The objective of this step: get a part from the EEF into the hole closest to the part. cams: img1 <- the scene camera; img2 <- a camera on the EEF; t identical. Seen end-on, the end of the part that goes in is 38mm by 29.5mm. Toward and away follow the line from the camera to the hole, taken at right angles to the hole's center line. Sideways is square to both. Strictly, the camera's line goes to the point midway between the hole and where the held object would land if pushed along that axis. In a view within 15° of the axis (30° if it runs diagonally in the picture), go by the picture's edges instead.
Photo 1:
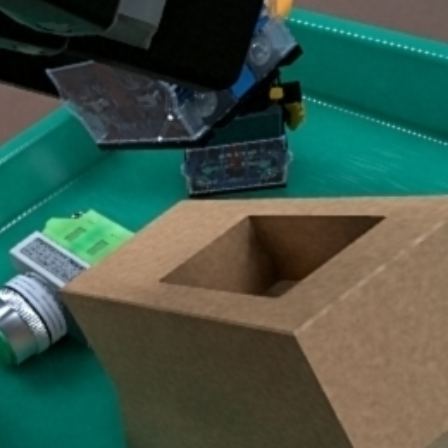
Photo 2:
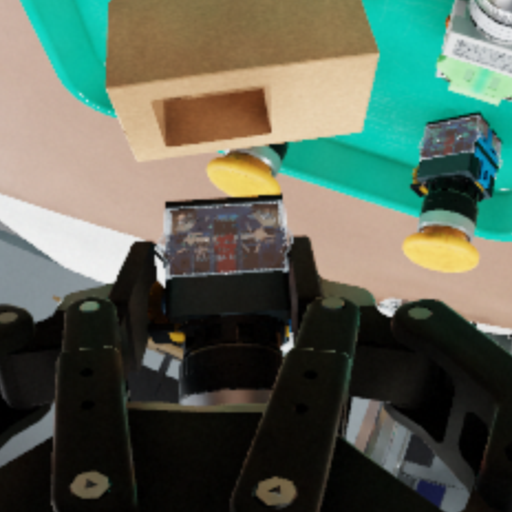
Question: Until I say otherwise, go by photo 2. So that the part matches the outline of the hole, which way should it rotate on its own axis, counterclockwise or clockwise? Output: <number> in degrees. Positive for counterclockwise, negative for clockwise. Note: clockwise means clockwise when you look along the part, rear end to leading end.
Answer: 1
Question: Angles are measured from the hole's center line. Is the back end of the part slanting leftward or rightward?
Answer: It slants leftward.
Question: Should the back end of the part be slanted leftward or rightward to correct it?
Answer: It should be slanted rightward.
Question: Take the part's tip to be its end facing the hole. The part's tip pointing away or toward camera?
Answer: away
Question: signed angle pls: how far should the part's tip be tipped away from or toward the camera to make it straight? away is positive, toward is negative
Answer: -9°
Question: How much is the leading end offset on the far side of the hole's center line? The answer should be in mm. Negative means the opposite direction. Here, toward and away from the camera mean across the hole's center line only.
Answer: 1.5
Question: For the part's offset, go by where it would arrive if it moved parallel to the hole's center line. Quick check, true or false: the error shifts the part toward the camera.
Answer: False
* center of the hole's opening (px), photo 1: (261, 252)
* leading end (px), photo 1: (193, 106)
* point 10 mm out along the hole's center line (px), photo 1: (242, 216)
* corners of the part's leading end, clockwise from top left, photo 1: (101, 151), (185, 71), (304, 52), (202, 149)
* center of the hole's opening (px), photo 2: (214, 118)
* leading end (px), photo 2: (226, 222)
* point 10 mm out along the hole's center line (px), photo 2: (217, 143)
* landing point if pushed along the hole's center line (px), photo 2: (214, 120)
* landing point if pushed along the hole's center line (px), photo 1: (266, 248)
